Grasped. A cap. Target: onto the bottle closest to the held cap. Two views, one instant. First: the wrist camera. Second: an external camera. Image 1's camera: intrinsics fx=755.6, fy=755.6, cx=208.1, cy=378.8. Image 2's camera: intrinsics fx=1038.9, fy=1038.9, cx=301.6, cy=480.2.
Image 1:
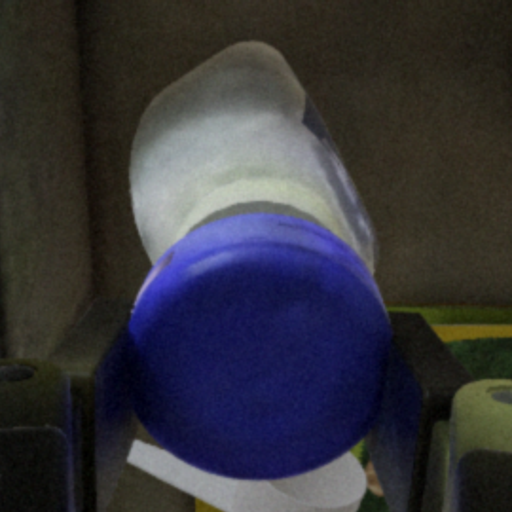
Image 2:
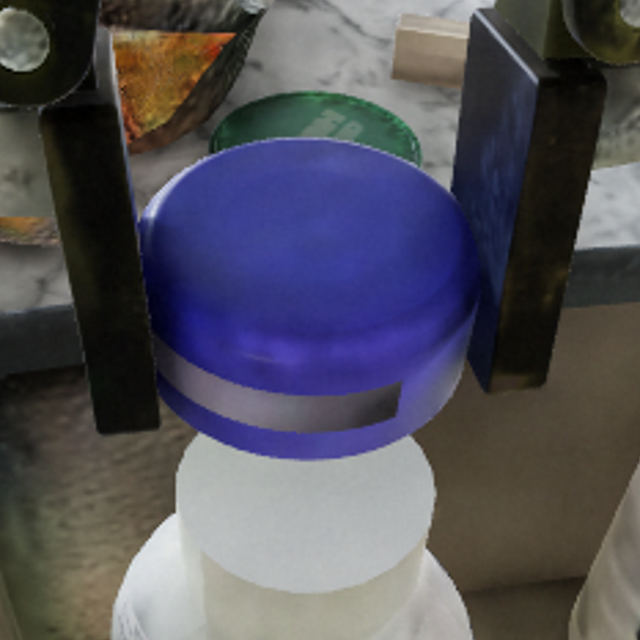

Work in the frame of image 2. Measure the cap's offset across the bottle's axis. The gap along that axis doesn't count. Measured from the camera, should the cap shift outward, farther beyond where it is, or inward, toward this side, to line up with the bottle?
Inward
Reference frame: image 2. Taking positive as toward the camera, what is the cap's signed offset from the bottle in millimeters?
-3.5 mm
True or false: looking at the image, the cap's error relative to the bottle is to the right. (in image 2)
False
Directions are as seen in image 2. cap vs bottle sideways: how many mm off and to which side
1.1 mm, left
